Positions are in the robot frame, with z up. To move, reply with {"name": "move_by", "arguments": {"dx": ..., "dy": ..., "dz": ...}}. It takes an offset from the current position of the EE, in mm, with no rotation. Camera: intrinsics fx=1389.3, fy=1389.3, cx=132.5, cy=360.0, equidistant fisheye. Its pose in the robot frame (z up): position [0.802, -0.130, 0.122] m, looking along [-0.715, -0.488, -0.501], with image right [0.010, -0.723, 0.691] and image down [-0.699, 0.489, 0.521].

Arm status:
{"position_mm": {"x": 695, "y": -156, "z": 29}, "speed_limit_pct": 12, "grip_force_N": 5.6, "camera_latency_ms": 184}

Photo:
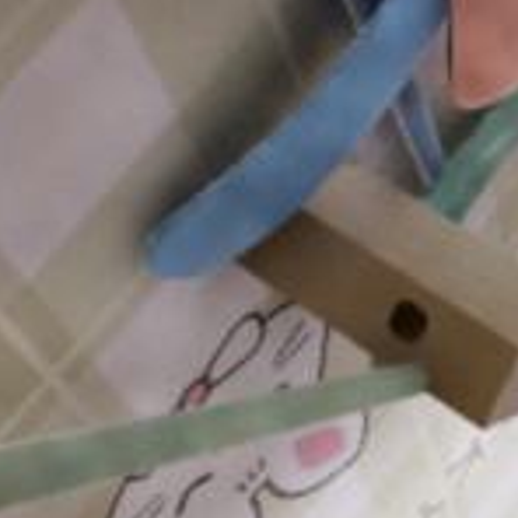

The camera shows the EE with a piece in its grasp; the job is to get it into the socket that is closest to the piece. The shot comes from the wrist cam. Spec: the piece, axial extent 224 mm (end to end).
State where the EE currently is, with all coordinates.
{"x": 695, "y": -156, "z": 29}
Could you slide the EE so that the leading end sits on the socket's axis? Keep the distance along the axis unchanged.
{"name": "move_by", "arguments": {"dx": 6, "dy": -3, "dz": -6}}
